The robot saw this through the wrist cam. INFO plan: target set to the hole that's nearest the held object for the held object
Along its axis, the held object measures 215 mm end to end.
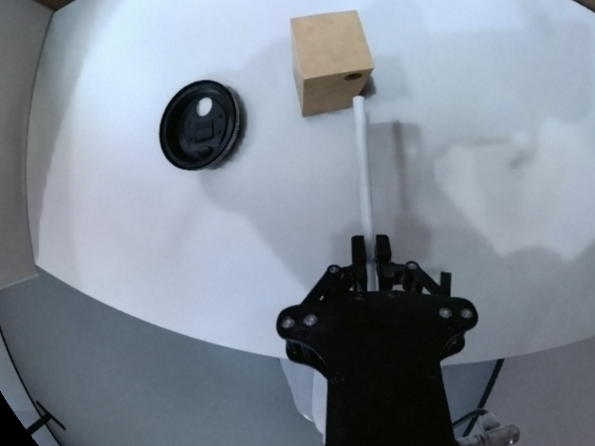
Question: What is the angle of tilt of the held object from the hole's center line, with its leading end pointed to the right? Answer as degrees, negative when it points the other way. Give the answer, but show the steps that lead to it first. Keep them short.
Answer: Leading end at (358, 98)
50 mm back along its center line: (363, 172)
If it were straight, that would be at (377, 170)
The difference has a component of 13.2 px to the left
At about 1.56 px/mm, that's 13.2 / 1.56 = 8.5 mm
Its tail end leans asin(8.5 / 50) = 10° that way, so its leading end points to the right
Answer: +10

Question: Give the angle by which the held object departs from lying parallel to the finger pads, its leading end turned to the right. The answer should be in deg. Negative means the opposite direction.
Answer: -2

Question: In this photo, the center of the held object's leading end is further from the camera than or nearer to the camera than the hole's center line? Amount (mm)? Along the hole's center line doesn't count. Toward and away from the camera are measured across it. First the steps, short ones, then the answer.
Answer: Leading end at (358, 98), hole at (353, 76)
Gap along the axis ≈ 13.4 mm
Pushed straight in, it lands at (353, 80)
Its miss has a component of 3.3 px further from the camera
Scale that way ≈ 0.51 px/mm
Offset = 3.3 / 0.51 = 6.5 mm
Answer: 6.5 mm further

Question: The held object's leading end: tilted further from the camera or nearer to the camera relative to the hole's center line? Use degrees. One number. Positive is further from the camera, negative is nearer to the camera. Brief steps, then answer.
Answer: If it were straight, the held object would be seen about 74° from end-on
It's seen about 69° from end-on
Its tail end leans 74 - 69 = 5° nearer to the camera, so its leading end points further from the camera
Answer: +5
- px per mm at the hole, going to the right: 1.5
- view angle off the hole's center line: 69°
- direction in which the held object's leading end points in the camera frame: [-0.06, -1.00, 0.04]
